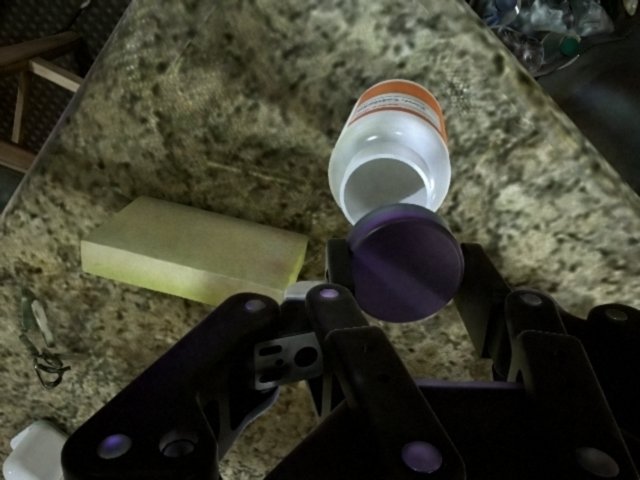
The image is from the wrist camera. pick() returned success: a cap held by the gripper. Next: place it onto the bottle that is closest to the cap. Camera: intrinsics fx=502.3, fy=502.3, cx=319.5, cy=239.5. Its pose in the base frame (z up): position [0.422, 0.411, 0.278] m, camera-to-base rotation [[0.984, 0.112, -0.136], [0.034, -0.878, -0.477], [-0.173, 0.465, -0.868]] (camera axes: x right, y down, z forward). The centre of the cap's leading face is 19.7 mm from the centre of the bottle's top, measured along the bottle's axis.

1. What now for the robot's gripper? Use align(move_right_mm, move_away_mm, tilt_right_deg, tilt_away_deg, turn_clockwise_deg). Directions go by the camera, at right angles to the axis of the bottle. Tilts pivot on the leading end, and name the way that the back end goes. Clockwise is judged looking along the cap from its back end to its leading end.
align(-7.0, -12.8, -11, 4, 0)
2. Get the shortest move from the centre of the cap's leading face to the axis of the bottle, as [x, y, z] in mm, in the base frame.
[-7.0, 12.8, 0.0]
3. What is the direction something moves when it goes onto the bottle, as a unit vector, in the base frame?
[0.00, 0.00, -1.00]
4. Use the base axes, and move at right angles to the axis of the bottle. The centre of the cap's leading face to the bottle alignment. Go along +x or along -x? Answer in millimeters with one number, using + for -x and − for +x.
7.0
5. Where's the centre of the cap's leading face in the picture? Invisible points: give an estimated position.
x=397, y=255
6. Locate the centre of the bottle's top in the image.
x=384, y=197
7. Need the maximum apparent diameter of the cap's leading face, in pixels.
114 px
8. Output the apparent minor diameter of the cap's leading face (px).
100 px
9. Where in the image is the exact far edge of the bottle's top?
x=380, y=238
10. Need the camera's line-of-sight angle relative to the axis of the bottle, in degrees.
23°
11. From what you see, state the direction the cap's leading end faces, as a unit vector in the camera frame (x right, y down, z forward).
[-0.02, -0.42, 0.91]
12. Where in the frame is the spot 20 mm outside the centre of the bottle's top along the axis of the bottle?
x=381, y=220
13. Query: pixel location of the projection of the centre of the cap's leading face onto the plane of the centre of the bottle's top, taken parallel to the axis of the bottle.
x=399, y=230
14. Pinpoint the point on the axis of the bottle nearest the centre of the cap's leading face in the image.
x=381, y=220
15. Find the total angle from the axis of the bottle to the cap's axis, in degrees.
12°
